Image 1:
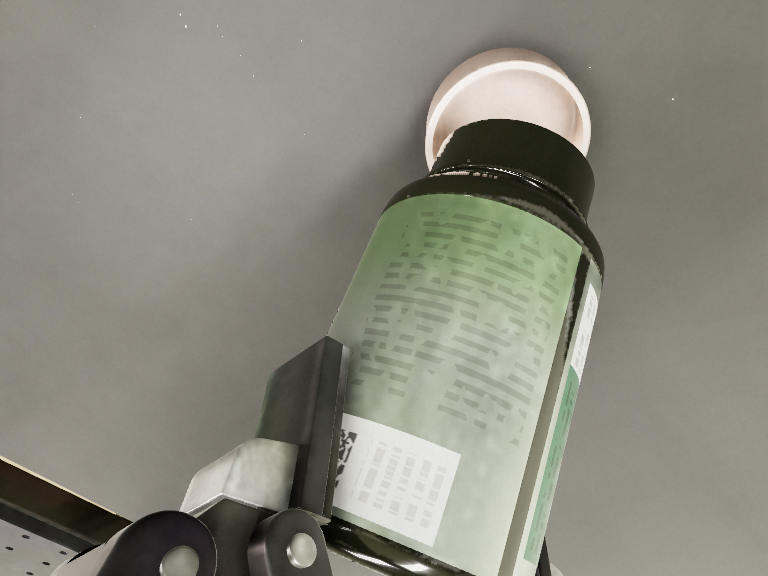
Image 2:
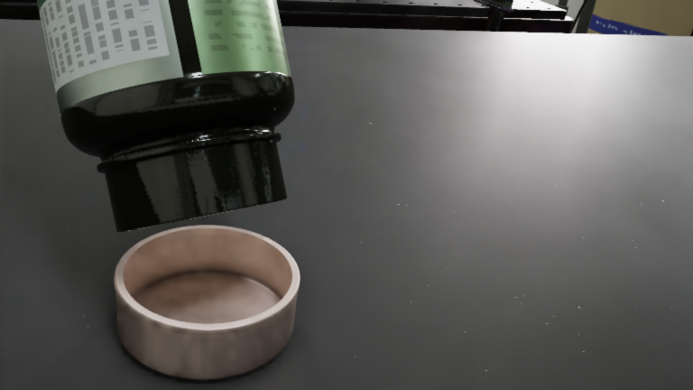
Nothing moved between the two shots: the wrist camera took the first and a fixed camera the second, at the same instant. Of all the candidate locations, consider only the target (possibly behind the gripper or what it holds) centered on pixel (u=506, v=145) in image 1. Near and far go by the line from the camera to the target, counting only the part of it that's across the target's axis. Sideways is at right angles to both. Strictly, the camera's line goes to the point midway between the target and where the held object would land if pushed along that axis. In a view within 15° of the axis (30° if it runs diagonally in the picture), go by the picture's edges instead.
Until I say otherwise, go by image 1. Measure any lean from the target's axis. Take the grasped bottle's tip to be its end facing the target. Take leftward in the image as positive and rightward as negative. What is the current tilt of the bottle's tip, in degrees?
-27°
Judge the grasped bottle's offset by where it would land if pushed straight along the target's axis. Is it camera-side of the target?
No.
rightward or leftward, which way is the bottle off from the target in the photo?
leftward
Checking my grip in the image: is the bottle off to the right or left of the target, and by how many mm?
Left, 0.8 mm
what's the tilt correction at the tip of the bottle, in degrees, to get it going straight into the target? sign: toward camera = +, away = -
-18°
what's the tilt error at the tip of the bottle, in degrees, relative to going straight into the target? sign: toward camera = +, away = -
+18°
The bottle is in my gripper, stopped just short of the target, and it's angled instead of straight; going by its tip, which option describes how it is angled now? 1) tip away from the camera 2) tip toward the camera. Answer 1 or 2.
2
